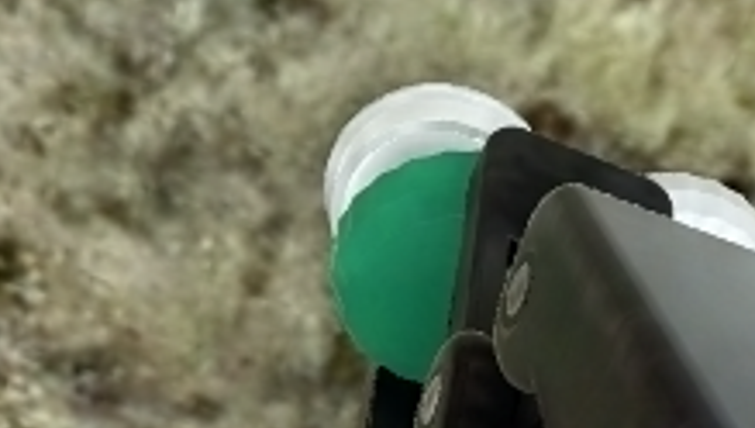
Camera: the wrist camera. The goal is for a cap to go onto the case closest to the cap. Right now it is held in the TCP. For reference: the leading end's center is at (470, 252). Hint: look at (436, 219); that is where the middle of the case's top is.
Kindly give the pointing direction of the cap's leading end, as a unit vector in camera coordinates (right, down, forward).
[-0.04, -0.72, 0.70]
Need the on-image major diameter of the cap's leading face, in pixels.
276 px
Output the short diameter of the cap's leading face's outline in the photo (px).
196 px
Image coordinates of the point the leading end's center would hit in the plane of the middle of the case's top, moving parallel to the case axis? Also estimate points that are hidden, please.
(471, 196)
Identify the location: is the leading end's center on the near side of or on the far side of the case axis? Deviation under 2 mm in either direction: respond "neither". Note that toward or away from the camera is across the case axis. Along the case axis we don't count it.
Near side
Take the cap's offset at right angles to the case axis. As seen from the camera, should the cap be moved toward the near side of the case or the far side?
far
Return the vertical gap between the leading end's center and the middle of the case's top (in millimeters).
15.7 mm
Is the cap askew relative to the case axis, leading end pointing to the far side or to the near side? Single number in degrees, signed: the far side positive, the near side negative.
-18
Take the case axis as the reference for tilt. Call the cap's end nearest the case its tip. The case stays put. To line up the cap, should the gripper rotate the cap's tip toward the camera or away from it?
Rotate the tip 18° away from the camera.
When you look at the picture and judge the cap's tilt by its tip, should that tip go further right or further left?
The tip should go further right.
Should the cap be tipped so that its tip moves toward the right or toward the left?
Its tip should move toward the right.
